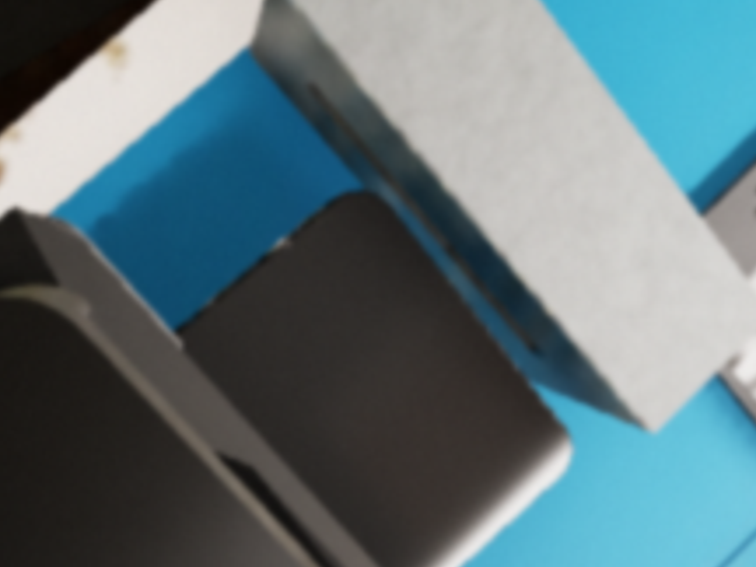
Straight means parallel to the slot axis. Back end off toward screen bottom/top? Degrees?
Toward screen top, 2°
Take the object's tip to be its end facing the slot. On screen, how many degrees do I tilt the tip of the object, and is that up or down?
2°, up
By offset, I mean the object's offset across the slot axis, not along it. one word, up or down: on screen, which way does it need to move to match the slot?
up
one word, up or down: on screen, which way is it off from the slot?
down
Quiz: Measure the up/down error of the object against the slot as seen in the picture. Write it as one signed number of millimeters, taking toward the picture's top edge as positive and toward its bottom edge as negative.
-18.8 mm
